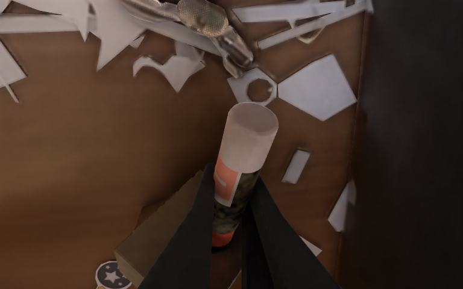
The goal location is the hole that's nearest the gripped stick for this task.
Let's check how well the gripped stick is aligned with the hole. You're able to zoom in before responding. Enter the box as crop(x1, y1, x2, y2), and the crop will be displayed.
crop(180, 179, 290, 289)
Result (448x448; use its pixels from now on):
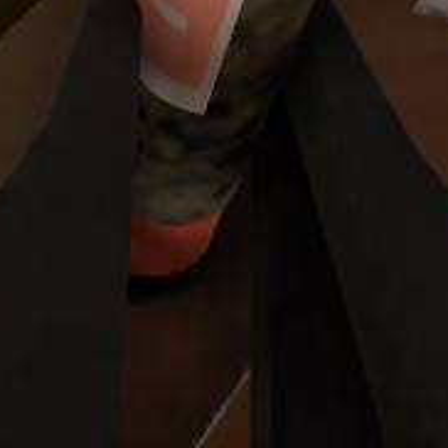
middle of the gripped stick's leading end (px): (150, 219)
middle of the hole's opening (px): (135, 223)
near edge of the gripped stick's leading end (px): (131, 276)
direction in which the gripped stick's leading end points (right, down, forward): [-0.19, 0.70, 0.69]
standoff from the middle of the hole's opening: 3.1 mm
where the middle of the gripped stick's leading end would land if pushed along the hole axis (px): (146, 229)
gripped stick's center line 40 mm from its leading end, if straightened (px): (205, 60)
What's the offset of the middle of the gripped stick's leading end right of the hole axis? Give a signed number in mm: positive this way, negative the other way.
+1.8
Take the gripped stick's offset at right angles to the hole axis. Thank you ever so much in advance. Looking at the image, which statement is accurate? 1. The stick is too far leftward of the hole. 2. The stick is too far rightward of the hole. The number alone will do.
2
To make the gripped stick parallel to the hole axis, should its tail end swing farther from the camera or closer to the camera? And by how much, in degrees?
closer, 4 degrees
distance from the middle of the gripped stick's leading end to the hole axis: 1.8 mm
